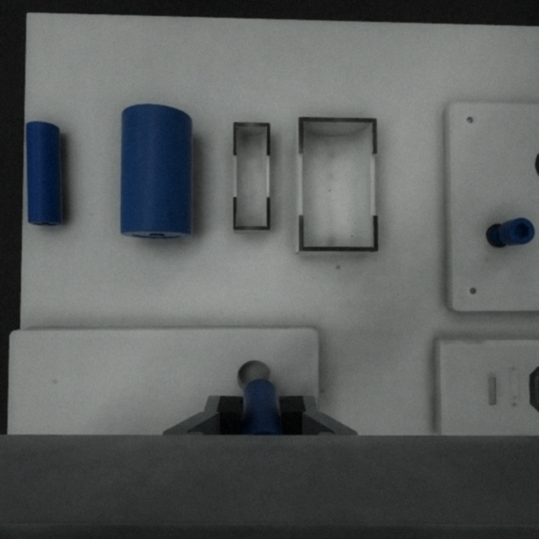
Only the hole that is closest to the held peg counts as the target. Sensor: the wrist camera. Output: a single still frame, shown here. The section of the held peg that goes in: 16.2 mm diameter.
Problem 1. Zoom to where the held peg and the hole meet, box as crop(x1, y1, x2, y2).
crop(180, 330, 310, 460)
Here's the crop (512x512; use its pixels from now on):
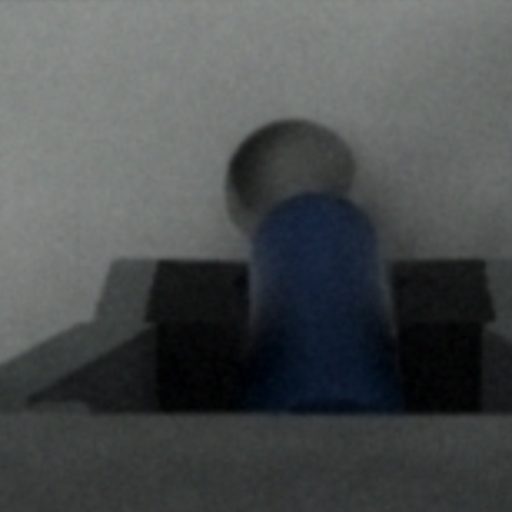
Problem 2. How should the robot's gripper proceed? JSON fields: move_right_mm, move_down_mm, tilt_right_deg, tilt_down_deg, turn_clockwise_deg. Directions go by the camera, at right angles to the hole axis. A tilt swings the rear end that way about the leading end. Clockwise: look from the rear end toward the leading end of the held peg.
{"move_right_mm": -2.8, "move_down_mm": -7.6, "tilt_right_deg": 0, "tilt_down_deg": -9, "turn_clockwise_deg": 0}
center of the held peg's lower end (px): (315, 253)
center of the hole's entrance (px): (293, 187)
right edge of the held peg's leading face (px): (381, 252)
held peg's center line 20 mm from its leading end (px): (319, 330)
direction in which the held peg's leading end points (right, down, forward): [-0.04, -0.12, 0.99]
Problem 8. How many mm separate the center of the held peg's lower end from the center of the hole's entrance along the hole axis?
Can't tell exactly from nearly end-on: about 0 to 20 mm. A look from the side would settle it.
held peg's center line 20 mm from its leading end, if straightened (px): (319, 303)
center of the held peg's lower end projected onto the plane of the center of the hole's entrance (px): (315, 249)
